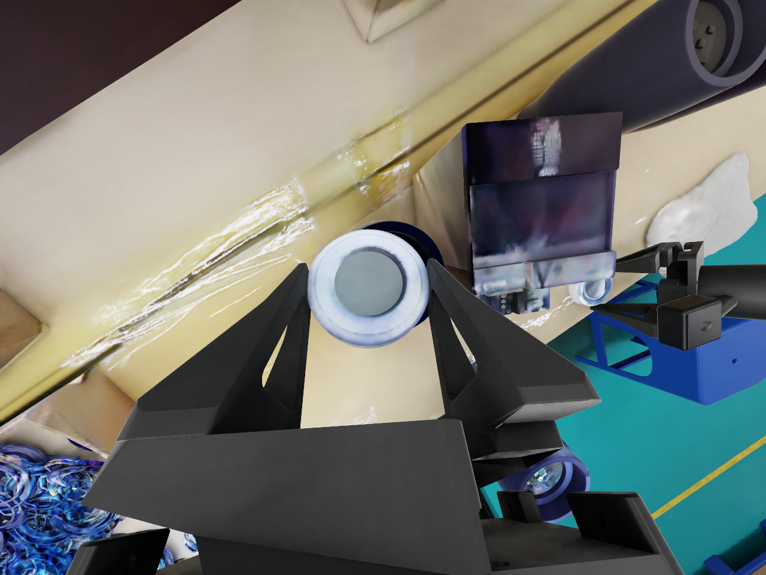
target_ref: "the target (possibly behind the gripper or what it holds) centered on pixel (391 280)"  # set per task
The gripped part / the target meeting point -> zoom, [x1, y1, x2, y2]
[180, 160, 440, 420]
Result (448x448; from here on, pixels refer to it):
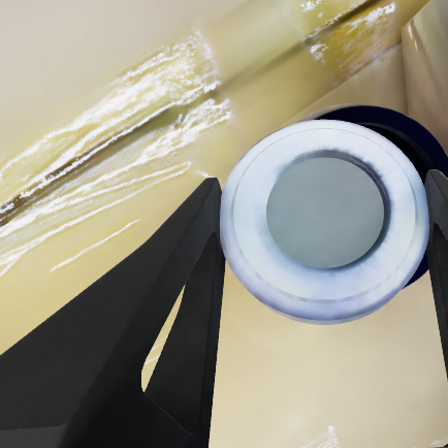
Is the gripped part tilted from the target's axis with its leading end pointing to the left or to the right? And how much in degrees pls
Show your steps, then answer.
Leading end at (325, 226)
10 mm back along its center line: (325, 215)
If it were straight, that would be at (328, 233)
The difference has a component of 2.4 px to the left
At about 3.47 px/mm, that's 2.4 / 3.47 = 0.7 mm
Its rear end leans asin(0.7 / 10) = 4° that way, so its leading end points to the right
=> 4° right
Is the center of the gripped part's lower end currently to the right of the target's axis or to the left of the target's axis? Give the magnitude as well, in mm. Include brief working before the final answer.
Leading end at (325, 226), target at (364, 206)
Gap along the axis ≈ 27.3 mm
Pushed straight in, it lands at (320, 211)
Its miss has a component of 44.6 px to the left
Scale that way ≈ 2.65 px/mm
Offset = 44.6 / 2.65 = 16.8 mm
=> 16.8 mm left
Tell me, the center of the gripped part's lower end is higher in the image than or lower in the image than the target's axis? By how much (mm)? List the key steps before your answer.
Leading end at (325, 226), target at (364, 206)
Gap along the axis ≈ 27.3 mm
Pushed straight in, it lands at (320, 211)
Its miss has a component of 3.3 px toward the bottom of the picture
Scale that way ≈ 2.63 px/mm
Offset = 3.3 / 2.63 = 1.3 mm
=> 1.3 mm lower
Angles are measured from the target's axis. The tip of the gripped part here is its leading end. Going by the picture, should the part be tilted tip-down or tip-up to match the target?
tip-up
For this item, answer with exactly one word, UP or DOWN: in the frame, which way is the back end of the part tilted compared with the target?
UP
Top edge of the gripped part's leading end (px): (325, 140)
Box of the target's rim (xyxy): [282, 123, 443, 284]
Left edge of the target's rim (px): (281, 208)
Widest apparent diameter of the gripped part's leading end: 193 px
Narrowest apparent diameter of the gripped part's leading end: 183 px
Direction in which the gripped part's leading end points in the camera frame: [-0.05, 0.32, 0.95]
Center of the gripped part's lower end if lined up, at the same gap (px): (379, 220)
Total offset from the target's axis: 16.9 mm
